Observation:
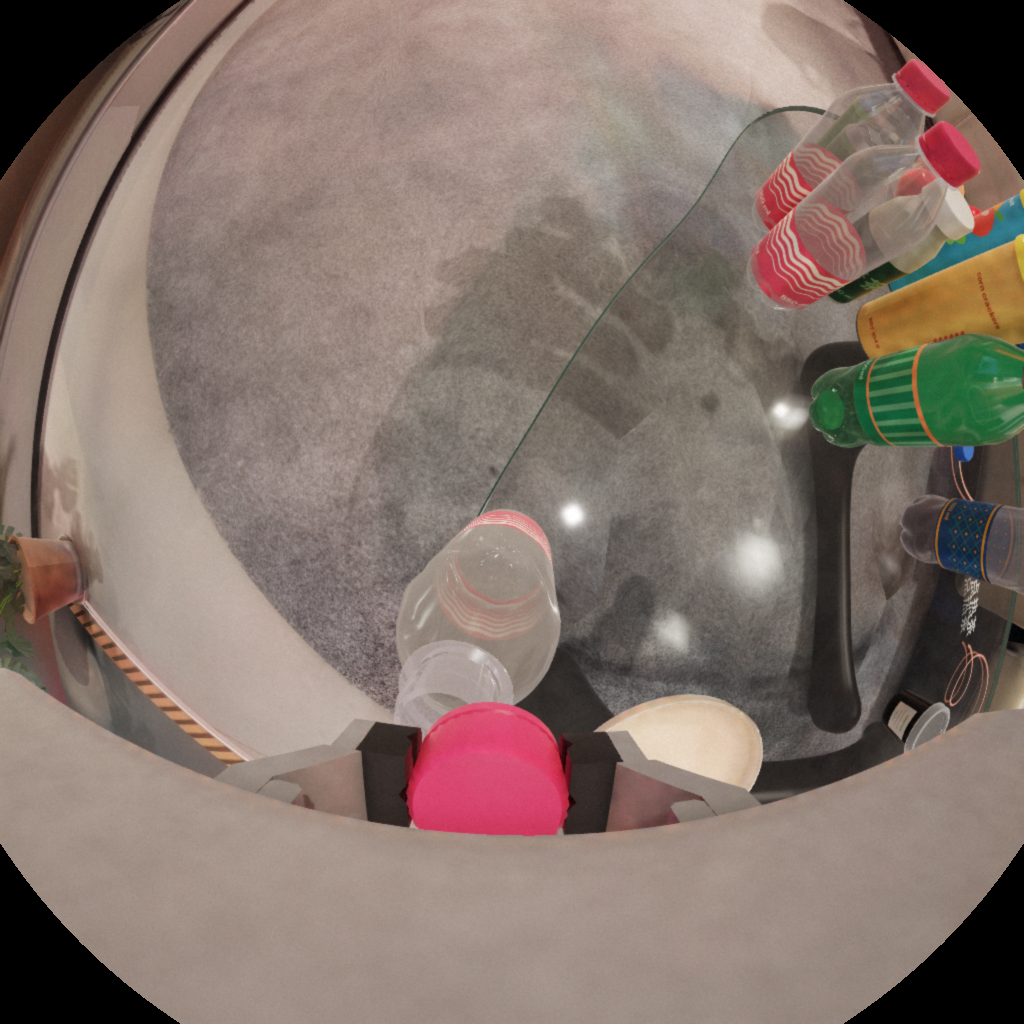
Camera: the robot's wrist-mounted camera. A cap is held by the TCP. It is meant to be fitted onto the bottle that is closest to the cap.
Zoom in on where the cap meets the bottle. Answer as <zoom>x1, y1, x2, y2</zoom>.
<zoom>360, 620, 700, 960</zoom>
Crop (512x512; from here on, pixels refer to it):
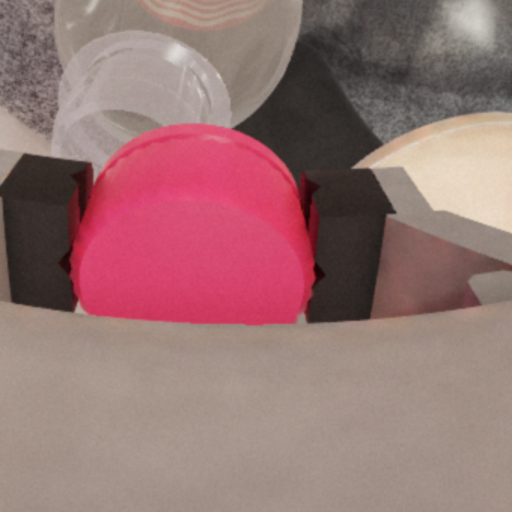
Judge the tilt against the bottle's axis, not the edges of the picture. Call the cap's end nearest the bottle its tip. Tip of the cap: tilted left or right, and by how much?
Left by 2°
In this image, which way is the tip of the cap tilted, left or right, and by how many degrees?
Left, 2 degrees
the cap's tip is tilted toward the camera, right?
no
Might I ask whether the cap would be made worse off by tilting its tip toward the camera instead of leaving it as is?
No
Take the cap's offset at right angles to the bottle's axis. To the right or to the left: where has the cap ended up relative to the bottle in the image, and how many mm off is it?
To the right, 12.7 mm
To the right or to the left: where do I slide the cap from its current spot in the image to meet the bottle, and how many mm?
To the left, 12.7 mm
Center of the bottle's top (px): [124, 164]
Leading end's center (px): [195, 216]
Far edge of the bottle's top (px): [112, 217]
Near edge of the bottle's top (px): [137, 102]
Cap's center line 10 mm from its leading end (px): [193, 251]
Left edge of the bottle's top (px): [49, 141]
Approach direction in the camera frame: [0.06, -0.12, 0.99]
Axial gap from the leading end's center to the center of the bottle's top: 11.0 mm
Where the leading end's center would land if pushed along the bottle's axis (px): [202, 173]
